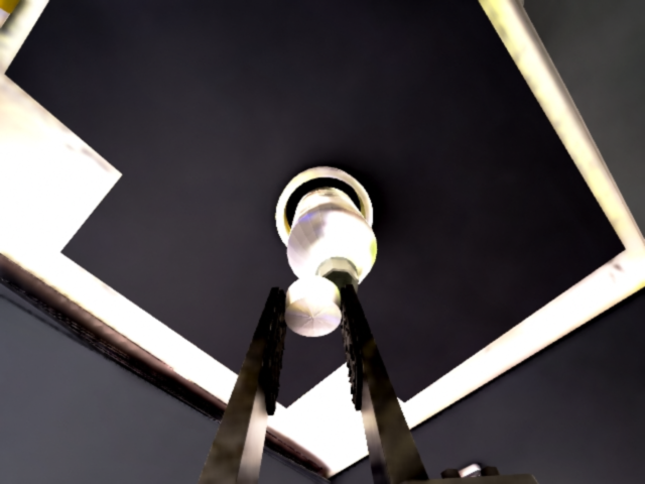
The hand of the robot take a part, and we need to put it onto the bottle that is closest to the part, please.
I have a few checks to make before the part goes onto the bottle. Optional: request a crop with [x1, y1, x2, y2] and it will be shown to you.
[250, 230, 380, 360]
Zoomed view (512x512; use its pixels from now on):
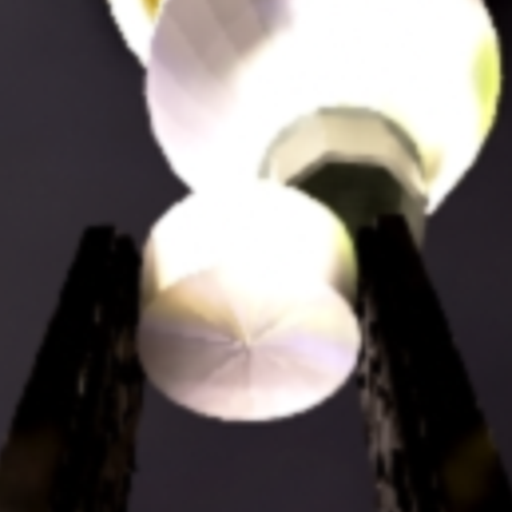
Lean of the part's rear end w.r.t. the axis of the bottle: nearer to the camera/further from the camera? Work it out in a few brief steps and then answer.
If it were straight, the part would be seen about 31° from end-on
It's seen about 42° from end-on
Its rear end leans 42 - 31 = 11° further from the camera, so its leading end points nearer to the camera
Final answer: further
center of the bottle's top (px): (349, 222)
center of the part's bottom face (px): (249, 254)
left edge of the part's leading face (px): (148, 262)
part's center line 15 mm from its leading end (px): (248, 337)
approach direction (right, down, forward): [-0.03, -0.34, 0.94]
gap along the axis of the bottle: 6.0 mm
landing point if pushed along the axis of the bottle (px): (249, 233)
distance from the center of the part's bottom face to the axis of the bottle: 14.4 mm
